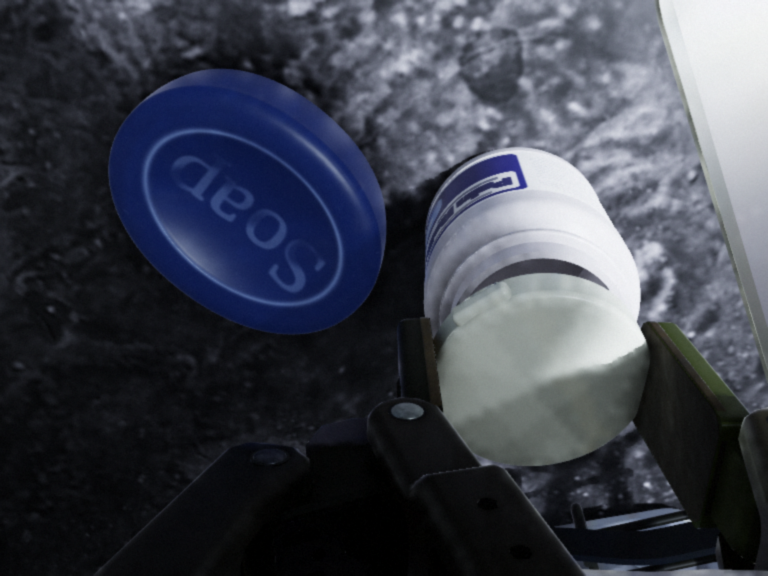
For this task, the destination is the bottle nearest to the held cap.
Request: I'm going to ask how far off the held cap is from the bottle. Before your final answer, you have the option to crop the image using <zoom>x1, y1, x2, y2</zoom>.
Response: <zoom>390, 190, 700, 500</zoom>
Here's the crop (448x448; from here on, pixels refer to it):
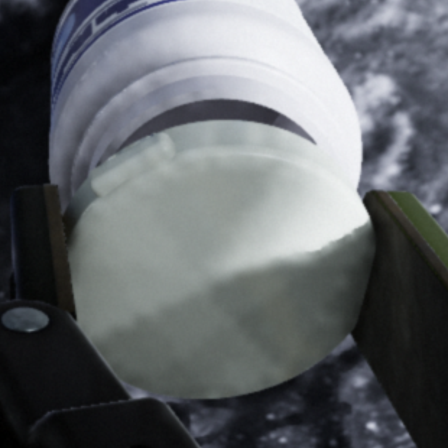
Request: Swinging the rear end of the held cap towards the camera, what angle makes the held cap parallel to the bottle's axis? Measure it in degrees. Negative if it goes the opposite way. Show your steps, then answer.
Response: If it were straight, the held cap would be seen about 30° from end-on
It's seen about 39° from end-on
Its rear end leans 39 - 30 = 9° away from the camera, so its leading end points towards the camera
=> +9
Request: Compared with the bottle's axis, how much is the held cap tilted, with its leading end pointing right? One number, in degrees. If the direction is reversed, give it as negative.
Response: -1
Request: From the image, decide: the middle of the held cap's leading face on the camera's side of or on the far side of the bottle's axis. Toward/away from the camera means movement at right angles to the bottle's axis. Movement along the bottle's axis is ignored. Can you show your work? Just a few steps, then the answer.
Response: Leading end at (208, 250), bottle at (215, 208)
Gap along the axis ≈ 7.3 mm
Pushed straight on, it lands at (202, 225)
Its miss has a component of 14.2 px away from the camera
Scale that way ≈ 6.12 px/mm
Offset = 14.2 / 6.12 = 2.3 mm
=> far side
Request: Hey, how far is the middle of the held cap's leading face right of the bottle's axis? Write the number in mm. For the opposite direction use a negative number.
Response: -2.4
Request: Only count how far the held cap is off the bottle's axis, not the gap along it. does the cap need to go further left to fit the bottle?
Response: no
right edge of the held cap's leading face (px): (363, 213)
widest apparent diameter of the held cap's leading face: 313 px
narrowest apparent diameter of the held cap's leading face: 242 px
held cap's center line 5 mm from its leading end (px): (214, 272)
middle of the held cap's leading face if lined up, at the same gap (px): (221, 232)
